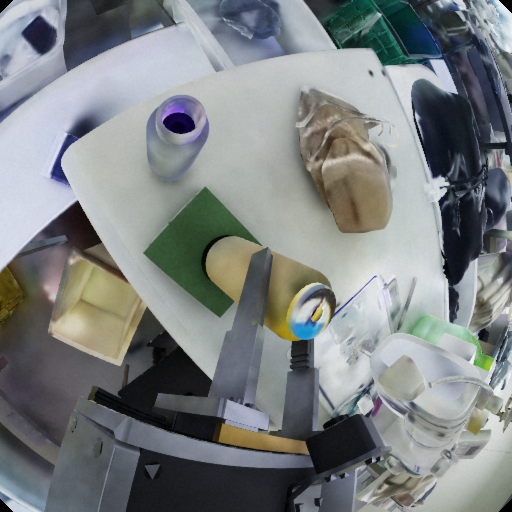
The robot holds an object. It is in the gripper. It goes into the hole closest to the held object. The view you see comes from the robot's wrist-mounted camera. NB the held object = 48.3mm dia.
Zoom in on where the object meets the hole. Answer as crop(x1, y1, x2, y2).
crop(150, 160, 340, 350)
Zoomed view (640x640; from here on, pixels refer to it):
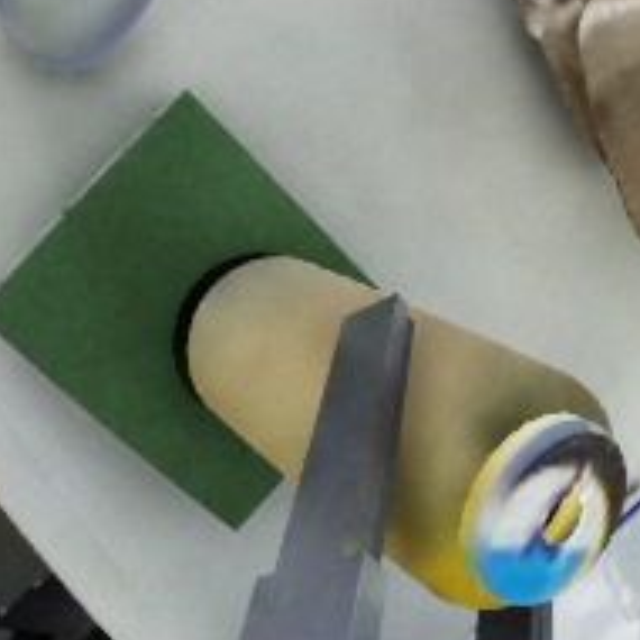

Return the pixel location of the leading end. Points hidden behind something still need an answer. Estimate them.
(266, 341)

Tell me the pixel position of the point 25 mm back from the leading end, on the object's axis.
(308, 366)

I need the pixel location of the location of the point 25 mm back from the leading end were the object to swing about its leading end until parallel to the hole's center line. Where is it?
(294, 359)

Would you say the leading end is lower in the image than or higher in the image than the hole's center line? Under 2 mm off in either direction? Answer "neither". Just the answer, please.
neither

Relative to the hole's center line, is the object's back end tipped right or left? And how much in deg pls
8° right

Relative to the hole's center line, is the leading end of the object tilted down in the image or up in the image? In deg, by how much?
5° up

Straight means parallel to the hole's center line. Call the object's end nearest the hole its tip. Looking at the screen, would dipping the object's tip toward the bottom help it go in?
Yes
